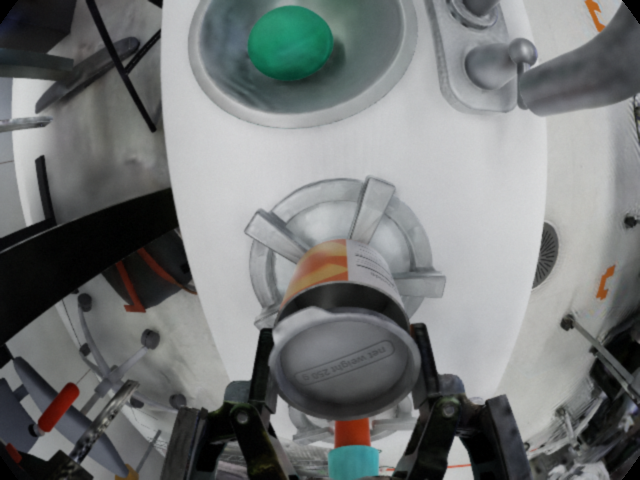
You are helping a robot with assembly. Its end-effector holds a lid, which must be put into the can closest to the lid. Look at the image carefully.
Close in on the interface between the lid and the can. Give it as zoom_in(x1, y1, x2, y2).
zoom_in(190, 210, 460, 480)
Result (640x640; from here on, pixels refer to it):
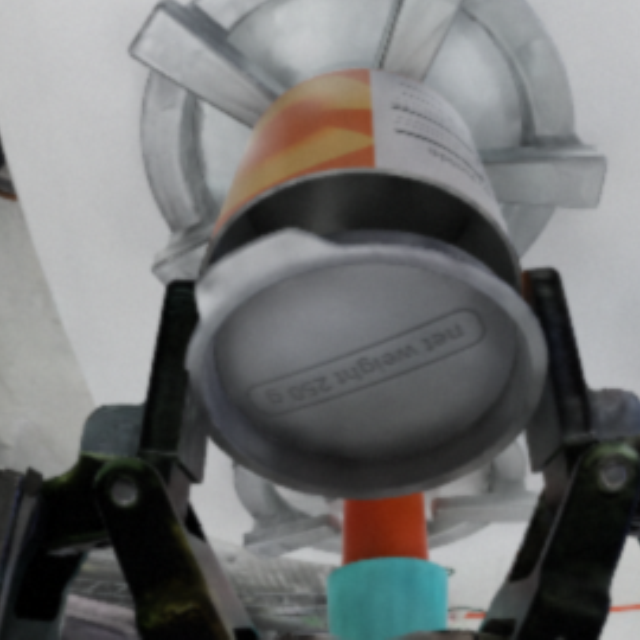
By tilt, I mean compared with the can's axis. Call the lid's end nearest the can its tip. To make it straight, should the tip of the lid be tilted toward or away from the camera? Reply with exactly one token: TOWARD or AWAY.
TOWARD
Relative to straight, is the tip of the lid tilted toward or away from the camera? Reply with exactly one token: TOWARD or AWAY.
AWAY
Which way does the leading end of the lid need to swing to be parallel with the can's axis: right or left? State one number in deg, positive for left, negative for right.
-1
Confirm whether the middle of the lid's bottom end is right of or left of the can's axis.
right
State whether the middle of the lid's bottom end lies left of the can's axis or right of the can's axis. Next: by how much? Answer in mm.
1 mm right
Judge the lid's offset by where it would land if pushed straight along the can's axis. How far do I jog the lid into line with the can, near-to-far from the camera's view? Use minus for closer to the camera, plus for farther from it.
-6 mm
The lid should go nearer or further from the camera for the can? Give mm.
Nearer, 6 mm.
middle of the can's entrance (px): (360,311)
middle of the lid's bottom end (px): (366,363)
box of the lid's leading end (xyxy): [208, 229, 522, 459]
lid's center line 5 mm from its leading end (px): (366,380)
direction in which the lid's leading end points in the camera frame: [0.06, -0.27, 0.96]
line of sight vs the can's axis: 40°
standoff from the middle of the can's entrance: 8 mm
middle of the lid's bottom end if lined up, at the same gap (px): (360,339)
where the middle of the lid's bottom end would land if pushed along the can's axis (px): (365,334)
